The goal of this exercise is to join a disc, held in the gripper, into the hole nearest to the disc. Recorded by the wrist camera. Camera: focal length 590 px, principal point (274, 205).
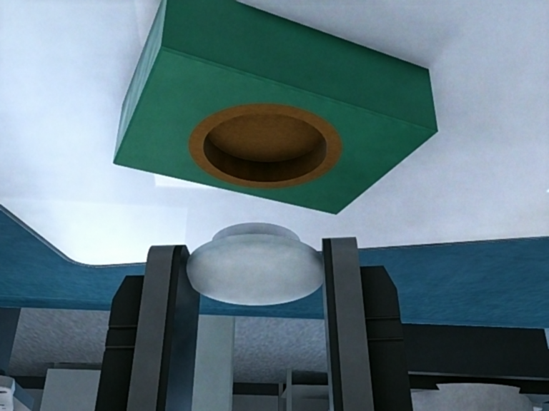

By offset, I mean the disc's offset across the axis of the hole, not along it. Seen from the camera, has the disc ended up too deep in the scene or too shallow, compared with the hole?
Too shallow
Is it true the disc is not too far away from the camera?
Yes
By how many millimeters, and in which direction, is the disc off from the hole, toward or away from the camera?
14.1 mm toward the camera
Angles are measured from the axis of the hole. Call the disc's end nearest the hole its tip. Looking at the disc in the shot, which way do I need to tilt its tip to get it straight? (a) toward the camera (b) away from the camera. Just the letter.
a
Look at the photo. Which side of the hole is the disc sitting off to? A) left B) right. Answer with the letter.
A
